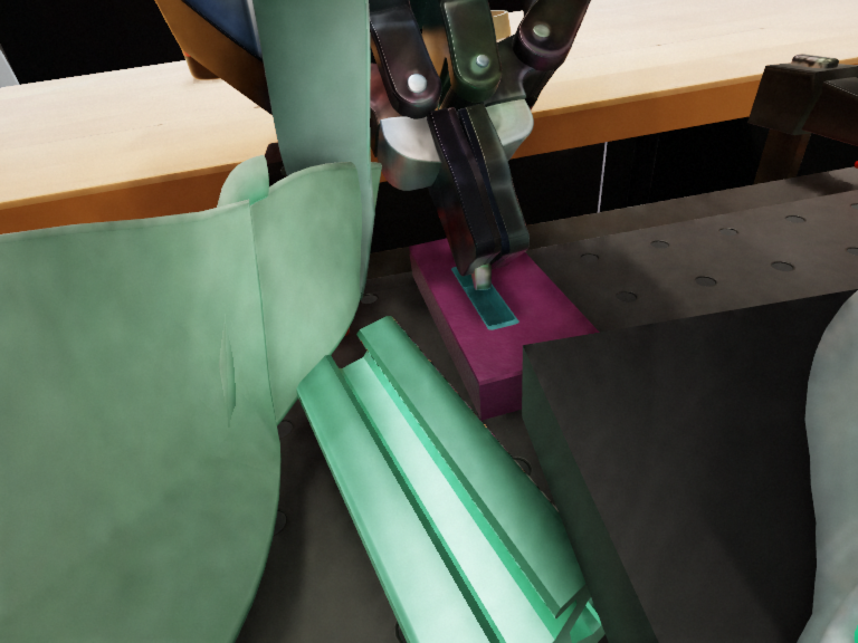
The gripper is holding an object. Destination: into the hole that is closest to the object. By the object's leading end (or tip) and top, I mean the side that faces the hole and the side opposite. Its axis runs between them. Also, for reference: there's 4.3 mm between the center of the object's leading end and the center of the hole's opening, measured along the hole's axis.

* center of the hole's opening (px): (482, 292)
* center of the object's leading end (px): (477, 268)
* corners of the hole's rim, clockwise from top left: (453, 270), (476, 265), (515, 319), (488, 326)
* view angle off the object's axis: 57°
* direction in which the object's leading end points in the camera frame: [0.07, 0.77, 0.63]
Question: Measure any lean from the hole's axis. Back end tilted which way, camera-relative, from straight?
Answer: Toward the camera.
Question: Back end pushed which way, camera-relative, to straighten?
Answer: Away from the camera.
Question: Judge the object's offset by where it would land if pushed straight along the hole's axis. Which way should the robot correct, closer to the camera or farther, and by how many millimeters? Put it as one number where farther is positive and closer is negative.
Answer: -6.6 mm
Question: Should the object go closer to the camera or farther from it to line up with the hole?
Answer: Closer
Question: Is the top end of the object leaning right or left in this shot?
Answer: Right.
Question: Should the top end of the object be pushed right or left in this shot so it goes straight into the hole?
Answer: Left.
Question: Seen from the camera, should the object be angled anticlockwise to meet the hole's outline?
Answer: Yes
